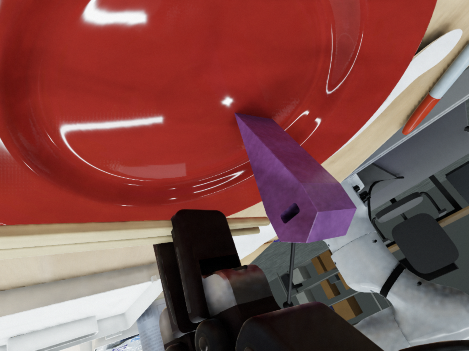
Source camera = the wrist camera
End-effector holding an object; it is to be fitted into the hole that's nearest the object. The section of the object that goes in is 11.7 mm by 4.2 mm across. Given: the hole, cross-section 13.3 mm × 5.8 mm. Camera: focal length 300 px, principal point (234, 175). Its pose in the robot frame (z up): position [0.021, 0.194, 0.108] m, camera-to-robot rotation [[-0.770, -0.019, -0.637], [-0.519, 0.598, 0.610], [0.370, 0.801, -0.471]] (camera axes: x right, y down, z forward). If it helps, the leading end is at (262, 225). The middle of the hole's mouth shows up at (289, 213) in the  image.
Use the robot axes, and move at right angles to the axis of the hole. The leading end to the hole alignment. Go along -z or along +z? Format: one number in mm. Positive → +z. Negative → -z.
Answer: -3.0
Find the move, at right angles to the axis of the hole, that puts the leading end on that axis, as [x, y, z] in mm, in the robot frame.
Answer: [0.0, -4.0, -3.0]
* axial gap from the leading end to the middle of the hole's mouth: 18.7 mm
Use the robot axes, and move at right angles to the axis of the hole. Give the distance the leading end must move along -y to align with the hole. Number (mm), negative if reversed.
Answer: +4.0
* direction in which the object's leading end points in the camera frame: [0.75, 0.06, 0.65]
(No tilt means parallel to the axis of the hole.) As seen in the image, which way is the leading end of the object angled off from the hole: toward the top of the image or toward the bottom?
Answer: bottom
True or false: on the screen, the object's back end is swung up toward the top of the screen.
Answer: True
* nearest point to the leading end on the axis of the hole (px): (264, 215)
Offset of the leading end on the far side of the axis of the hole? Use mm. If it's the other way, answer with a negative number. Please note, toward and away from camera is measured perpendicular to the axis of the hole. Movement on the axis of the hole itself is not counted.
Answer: +2.3
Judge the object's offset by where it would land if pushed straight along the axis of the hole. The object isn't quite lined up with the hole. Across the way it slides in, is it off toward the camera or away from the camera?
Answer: away
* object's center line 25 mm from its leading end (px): (221, 228)
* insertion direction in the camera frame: [0.77, 0.02, 0.64]
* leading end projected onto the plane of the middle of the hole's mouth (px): (287, 222)
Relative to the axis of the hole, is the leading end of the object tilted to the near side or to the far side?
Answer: far side
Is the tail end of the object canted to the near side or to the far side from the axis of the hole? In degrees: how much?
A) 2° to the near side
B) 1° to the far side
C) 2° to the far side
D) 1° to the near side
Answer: A
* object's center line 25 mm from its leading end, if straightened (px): (220, 230)
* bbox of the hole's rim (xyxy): [280, 202, 299, 223]
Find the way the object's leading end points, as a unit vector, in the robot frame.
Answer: [-1.00, 0.04, 0.02]
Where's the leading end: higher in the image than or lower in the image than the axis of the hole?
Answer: lower
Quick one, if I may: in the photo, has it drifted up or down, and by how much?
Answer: Down, 4.4 mm
